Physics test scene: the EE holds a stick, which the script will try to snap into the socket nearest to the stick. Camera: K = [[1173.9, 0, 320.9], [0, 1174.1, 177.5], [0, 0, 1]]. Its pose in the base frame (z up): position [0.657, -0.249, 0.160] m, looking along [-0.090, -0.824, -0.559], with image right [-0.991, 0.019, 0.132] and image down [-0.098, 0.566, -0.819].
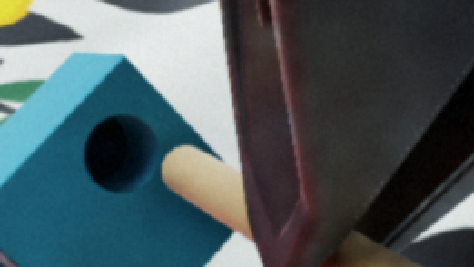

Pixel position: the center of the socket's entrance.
(122, 154)
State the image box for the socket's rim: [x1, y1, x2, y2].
[84, 114, 159, 193]
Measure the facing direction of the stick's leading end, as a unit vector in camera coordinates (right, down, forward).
[-0.46, -0.21, 0.86]
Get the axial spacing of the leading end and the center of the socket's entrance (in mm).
2 mm
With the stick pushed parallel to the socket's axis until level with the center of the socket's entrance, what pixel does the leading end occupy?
(178, 167)
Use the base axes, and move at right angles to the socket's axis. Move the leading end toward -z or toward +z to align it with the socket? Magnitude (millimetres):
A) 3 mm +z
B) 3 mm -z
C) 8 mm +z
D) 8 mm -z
A
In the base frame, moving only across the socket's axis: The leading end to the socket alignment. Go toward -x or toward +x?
+x
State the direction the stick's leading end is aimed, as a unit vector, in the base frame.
[0.40, -0.84, -0.37]
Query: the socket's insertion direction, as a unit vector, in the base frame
[0.41, -0.78, -0.46]
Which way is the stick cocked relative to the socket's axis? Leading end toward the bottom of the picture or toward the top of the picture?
Up
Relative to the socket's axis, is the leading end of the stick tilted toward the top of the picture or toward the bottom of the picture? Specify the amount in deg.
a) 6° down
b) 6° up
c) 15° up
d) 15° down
b
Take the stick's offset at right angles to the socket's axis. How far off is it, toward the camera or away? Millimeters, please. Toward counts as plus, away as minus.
-10 mm
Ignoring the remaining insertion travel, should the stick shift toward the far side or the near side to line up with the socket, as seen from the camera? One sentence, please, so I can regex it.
It should shift toward the near side.
